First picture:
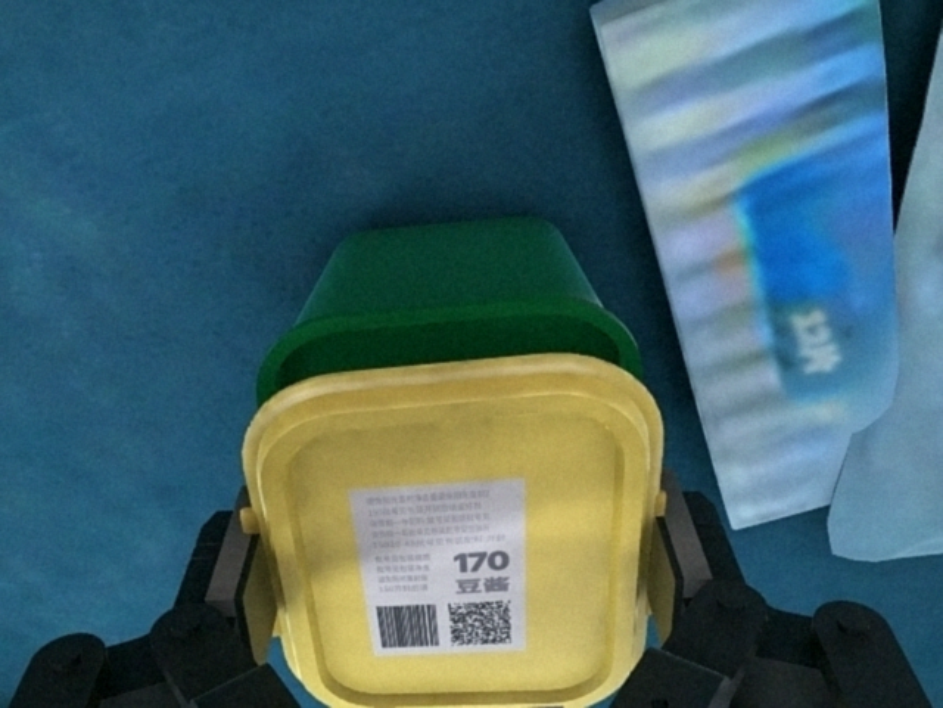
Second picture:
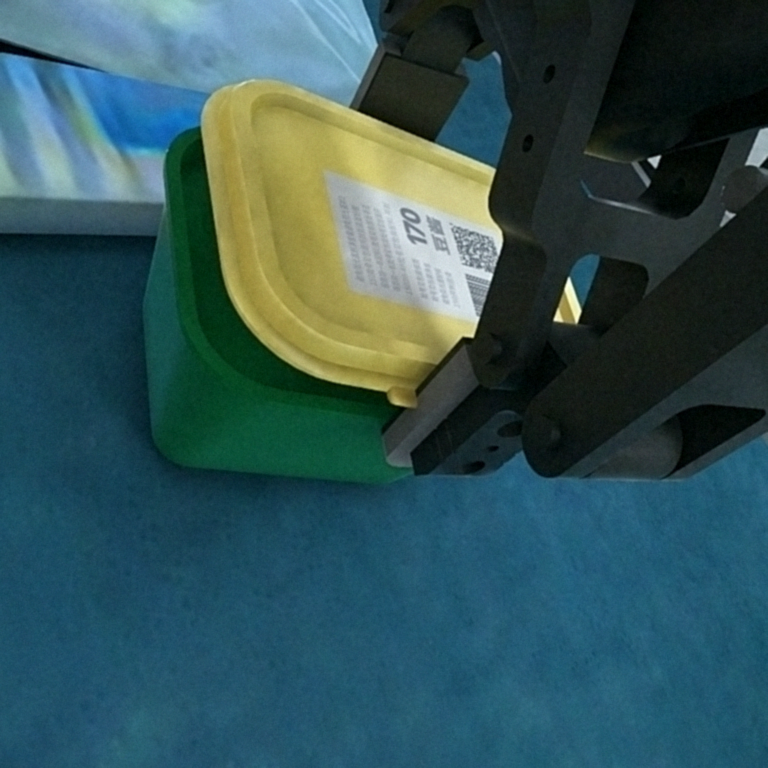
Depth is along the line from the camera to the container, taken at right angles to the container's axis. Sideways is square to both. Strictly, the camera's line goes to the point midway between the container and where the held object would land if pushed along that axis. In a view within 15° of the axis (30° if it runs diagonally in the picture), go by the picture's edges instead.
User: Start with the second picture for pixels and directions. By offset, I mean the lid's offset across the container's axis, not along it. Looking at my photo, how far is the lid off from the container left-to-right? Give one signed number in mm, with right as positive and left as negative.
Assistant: +3.3 mm
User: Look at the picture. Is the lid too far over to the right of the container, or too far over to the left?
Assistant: right
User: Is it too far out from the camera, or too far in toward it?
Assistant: Too far out from the camera, 3.1 mm.
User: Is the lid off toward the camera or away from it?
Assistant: away
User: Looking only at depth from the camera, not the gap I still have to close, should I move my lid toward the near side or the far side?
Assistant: Toward the near side.
